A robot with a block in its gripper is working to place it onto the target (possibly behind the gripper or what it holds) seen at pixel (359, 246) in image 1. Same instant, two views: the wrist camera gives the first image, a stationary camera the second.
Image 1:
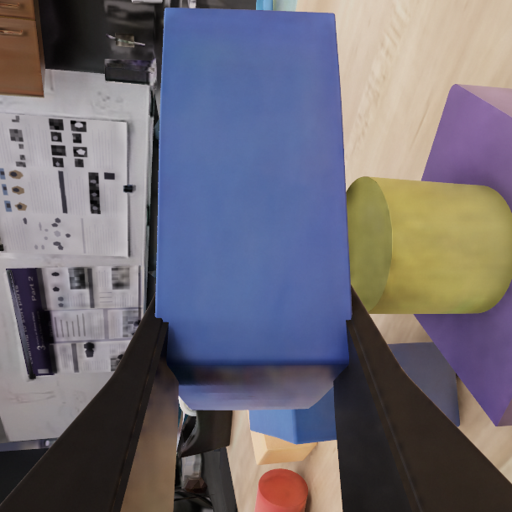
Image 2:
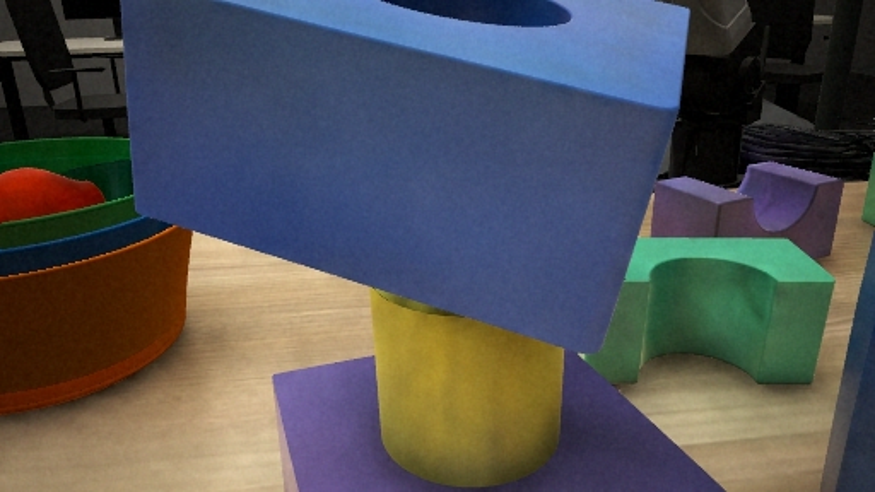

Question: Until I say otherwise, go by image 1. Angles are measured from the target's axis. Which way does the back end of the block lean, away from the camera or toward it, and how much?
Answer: Away from the camera, 13 degrees.
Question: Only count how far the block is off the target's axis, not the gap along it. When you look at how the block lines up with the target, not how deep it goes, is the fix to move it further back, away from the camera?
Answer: Yes
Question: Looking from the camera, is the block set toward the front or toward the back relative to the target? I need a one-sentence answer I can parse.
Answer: It is set toward the front.
